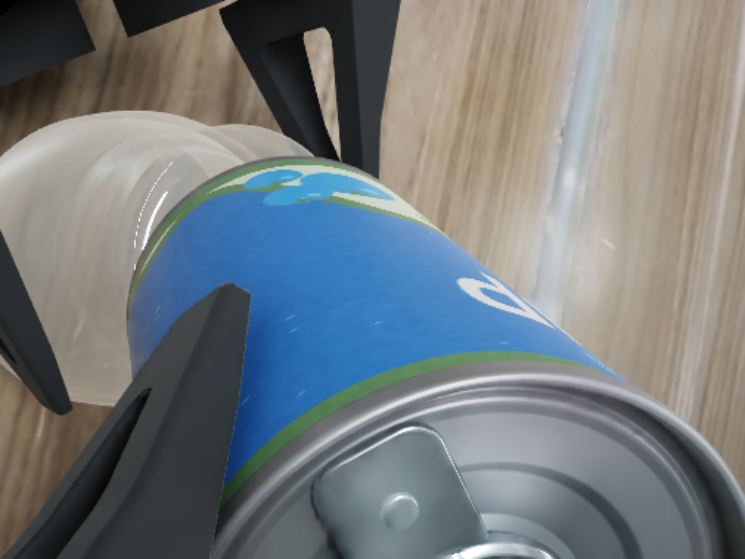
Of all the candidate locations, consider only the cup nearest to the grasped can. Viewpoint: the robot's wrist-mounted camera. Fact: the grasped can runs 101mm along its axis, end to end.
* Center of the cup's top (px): (250, 255)
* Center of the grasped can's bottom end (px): (288, 311)
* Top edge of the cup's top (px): (255, 127)
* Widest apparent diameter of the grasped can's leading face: 319 px
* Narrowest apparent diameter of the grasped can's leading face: 290 px
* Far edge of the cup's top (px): (359, 260)
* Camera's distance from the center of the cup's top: 22.1 cm
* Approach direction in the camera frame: [-0.49, 0.05, 0.87]
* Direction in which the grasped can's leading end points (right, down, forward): [-0.21, -0.26, 0.94]
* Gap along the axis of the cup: 27.7 mm
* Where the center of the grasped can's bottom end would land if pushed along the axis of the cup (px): (230, 305)
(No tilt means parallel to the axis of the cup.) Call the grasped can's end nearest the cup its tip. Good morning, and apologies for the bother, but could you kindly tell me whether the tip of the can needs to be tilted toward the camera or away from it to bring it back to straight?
Toward
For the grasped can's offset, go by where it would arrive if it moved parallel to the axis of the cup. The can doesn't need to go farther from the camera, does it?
Yes, it does.
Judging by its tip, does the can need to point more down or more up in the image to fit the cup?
down
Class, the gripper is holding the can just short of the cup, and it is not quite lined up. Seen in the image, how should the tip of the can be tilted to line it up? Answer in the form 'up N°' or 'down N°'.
down 18.9°
